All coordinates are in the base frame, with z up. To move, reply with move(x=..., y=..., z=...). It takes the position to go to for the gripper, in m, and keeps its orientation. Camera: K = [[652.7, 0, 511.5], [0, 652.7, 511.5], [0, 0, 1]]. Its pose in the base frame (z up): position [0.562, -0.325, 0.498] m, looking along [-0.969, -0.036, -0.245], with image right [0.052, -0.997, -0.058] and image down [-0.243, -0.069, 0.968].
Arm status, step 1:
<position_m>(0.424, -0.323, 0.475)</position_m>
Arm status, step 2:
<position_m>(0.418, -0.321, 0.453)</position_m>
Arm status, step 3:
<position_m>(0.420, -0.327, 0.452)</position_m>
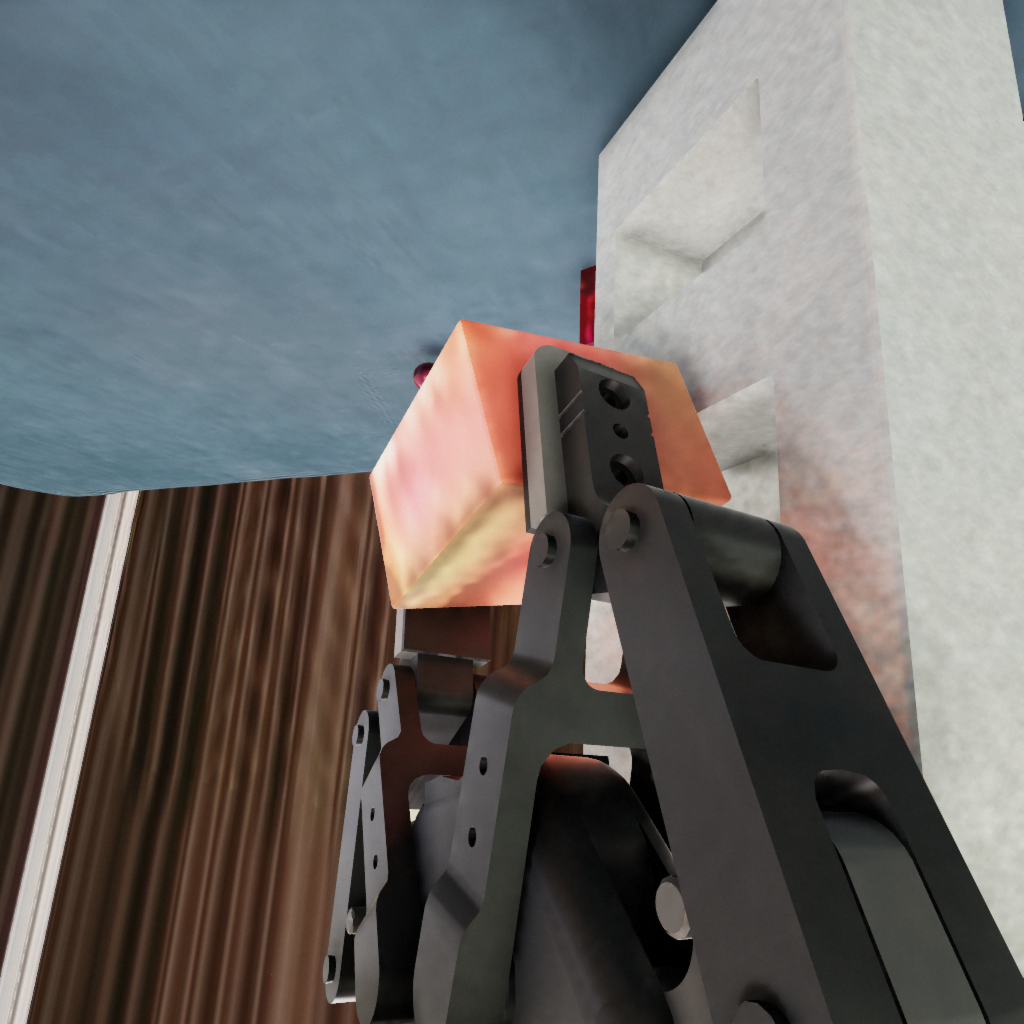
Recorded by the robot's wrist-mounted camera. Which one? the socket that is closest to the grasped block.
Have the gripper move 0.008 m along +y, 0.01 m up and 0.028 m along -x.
move(x=0.392, y=-0.319, z=0.462)
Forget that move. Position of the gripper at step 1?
(0.424, -0.323, 0.475)
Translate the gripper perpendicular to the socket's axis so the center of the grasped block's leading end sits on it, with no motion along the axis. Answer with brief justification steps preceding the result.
Now at (0.420, -0.327, 0.452)
Move by (0.012, -0.005, 0.004)
x: 0.420 + 0.012 = 0.432
y: -0.327 - 0.005 = -0.332
z: 0.452 + 0.004 = 0.456
Answer: move(x=0.432, y=-0.332, z=0.456)
